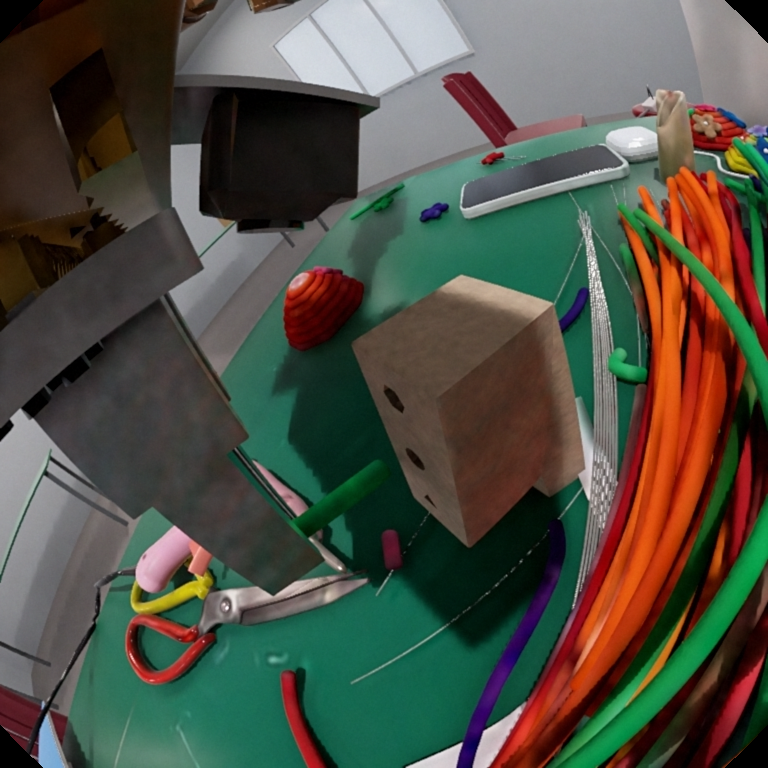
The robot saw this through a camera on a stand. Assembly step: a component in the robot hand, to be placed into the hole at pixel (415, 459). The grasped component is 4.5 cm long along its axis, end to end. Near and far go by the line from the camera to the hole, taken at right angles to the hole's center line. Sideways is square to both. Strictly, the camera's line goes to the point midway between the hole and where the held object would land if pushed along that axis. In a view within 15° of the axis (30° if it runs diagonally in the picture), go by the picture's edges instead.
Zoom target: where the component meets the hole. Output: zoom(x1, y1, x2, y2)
zoom(280, 410, 450, 580)
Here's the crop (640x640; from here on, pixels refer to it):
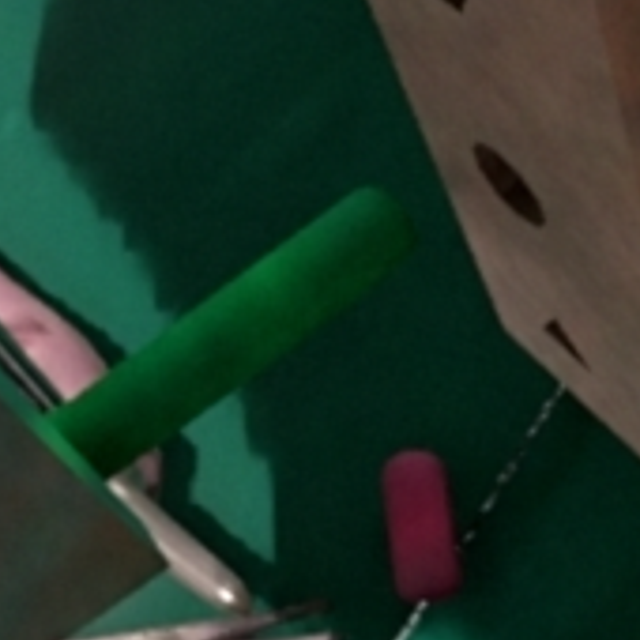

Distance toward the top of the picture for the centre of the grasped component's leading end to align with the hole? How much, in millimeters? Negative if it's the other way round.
-3.0

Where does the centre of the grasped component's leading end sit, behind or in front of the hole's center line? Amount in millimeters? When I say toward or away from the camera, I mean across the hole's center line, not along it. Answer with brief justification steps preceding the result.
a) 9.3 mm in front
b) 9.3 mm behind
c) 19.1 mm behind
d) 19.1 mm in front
Leading end at (400, 211), hole at (508, 185)
Gap along the axis ≈ 4.6 mm
Pushed straight in, it lands at (452, 170)
Its miss has a component of 34.0 px away from the viewer
Scale that way ≈ 3.64 px/mm
Offset = 34.0 / 3.64 = 9.3 mm
=> b

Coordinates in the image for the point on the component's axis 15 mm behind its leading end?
(222, 344)

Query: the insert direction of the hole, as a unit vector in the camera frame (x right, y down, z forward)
[0.78, -0.55, 0.31]

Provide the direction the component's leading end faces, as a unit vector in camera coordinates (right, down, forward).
[0.78, -0.54, 0.33]

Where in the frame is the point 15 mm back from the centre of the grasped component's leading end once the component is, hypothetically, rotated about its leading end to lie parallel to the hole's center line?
(223, 345)

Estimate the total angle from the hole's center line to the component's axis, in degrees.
1
